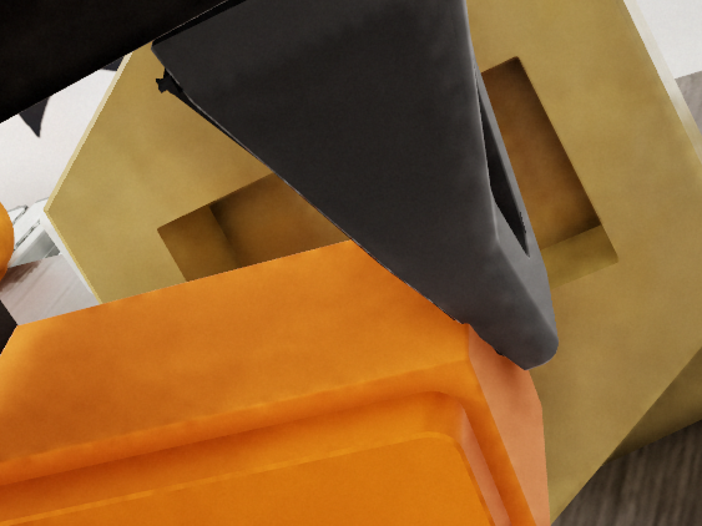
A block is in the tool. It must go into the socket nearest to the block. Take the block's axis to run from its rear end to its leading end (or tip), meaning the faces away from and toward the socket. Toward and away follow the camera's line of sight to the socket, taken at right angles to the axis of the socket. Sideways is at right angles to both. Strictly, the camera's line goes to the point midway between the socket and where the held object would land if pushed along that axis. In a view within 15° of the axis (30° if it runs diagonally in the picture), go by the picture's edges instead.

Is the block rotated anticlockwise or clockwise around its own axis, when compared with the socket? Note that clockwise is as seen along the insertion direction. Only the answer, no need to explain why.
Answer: clockwise
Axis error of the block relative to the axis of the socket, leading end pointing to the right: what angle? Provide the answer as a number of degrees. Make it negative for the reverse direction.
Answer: -12
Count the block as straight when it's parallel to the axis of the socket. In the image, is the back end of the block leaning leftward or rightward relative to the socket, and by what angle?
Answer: Rightward, 12°
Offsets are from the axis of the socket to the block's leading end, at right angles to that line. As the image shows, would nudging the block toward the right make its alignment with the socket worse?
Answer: No
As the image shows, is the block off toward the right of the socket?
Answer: No
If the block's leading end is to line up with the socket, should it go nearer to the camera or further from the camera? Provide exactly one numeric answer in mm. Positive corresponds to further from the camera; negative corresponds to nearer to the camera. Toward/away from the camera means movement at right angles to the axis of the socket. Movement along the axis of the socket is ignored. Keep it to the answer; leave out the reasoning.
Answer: -9
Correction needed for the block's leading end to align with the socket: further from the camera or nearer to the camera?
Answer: nearer
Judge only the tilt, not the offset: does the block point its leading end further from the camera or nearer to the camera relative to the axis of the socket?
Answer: nearer
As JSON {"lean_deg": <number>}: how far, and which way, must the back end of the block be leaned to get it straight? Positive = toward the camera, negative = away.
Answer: {"lean_deg": 9}
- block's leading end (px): (279, 365)
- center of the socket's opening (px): (379, 244)
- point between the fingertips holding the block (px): (293, 410)
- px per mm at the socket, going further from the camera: 5.7
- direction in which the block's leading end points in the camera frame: [0.07, -0.50, 0.86]
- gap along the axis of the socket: 31 mm
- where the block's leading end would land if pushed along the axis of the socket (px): (333, 278)
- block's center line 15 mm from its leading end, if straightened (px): (246, 420)
